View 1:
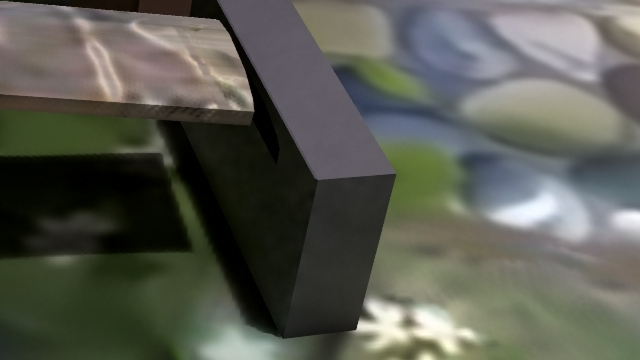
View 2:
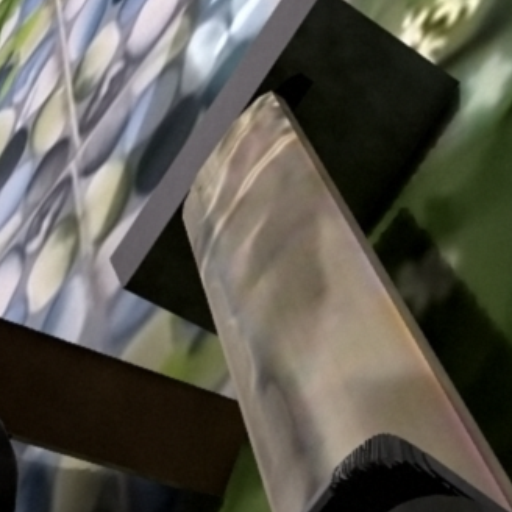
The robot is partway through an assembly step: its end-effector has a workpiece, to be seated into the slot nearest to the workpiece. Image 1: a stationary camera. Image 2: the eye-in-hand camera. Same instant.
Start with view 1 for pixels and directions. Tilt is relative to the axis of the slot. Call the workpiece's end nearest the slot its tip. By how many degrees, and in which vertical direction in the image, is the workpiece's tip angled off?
7° down

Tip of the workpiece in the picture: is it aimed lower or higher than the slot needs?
lower

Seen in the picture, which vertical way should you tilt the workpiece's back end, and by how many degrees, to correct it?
Down, 7°

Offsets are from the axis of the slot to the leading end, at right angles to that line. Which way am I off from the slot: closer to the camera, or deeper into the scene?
Deeper into the scene.

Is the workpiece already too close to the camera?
No

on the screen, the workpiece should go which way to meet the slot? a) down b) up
a

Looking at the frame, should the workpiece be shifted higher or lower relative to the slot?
Lower

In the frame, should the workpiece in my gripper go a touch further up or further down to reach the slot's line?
down
